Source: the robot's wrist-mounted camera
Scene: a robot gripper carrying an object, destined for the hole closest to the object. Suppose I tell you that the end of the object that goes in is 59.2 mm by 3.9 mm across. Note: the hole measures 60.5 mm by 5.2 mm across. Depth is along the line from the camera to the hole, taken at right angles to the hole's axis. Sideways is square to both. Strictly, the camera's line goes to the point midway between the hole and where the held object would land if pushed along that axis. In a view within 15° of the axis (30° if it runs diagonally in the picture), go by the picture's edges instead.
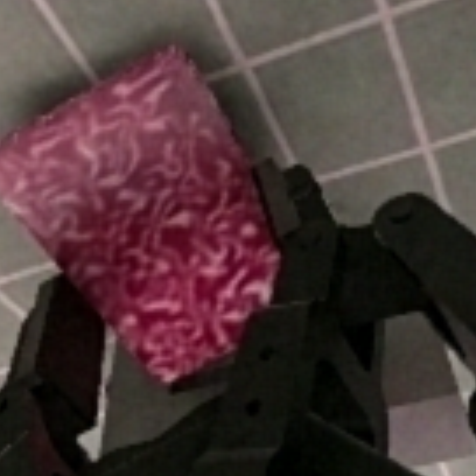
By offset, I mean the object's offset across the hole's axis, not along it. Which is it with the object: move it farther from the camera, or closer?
Move it closer to the camera, 5.8 mm.

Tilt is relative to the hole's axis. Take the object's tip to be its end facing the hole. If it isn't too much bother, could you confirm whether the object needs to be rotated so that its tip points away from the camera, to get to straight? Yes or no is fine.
Yes

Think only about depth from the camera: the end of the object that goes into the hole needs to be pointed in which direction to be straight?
Away from the camera

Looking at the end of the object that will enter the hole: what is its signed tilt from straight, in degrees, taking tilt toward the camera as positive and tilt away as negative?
14°

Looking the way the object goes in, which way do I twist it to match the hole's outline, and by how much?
Clockwise, 12°

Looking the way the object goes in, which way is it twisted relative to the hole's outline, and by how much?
Counterclockwise, 12°

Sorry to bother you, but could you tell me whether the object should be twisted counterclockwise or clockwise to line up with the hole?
Clockwise
